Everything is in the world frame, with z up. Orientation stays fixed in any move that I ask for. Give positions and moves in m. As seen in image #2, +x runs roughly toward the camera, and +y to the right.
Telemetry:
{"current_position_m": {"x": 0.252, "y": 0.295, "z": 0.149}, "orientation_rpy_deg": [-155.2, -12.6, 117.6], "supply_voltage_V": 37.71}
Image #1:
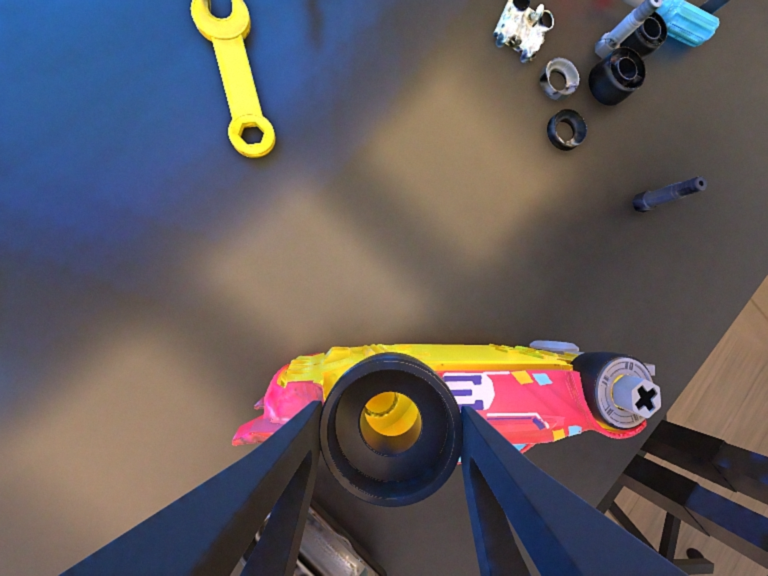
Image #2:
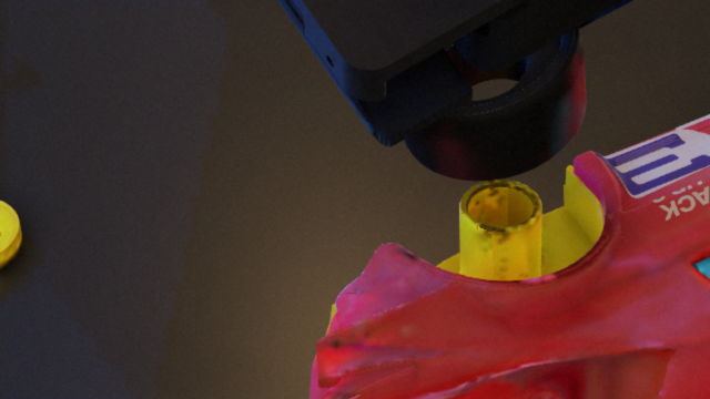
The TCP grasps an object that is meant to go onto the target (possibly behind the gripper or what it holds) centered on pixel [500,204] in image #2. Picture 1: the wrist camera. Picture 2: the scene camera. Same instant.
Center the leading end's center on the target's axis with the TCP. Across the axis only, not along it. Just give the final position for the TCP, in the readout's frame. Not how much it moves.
{"x": 0.255, "y": 0.296, "z": 0.149}
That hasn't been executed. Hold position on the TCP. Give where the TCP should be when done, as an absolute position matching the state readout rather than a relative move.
{"x": 0.252, "y": 0.295, "z": 0.149}
